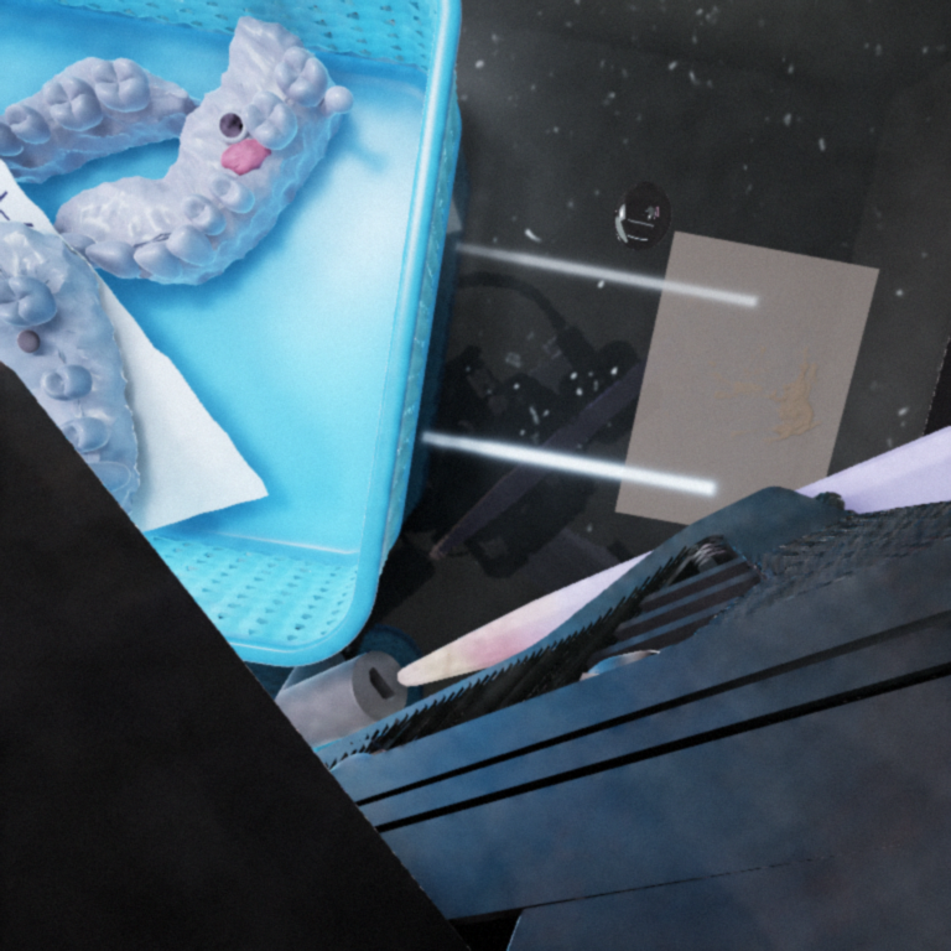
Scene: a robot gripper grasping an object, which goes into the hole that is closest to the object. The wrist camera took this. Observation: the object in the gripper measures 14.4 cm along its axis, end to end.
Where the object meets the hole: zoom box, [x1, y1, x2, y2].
[330, 550, 530, 750]
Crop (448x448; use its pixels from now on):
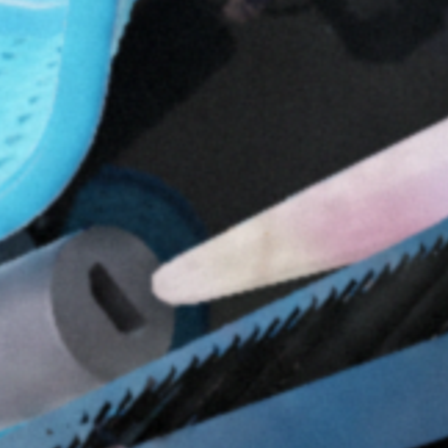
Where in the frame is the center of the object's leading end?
(157, 292)
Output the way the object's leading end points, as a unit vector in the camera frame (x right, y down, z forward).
[-0.68, 0.41, 0.61]
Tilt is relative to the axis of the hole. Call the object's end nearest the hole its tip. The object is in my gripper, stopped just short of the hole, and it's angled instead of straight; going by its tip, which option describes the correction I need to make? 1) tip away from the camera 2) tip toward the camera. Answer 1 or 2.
2
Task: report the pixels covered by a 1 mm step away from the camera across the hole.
8.6
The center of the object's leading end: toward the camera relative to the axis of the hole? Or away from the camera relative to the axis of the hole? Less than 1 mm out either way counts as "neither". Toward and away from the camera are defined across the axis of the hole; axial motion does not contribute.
Away
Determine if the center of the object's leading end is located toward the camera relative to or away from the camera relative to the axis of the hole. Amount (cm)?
Away, 0.29 cm
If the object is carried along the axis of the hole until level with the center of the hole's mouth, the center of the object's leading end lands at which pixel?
(139, 299)
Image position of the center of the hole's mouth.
(114, 303)
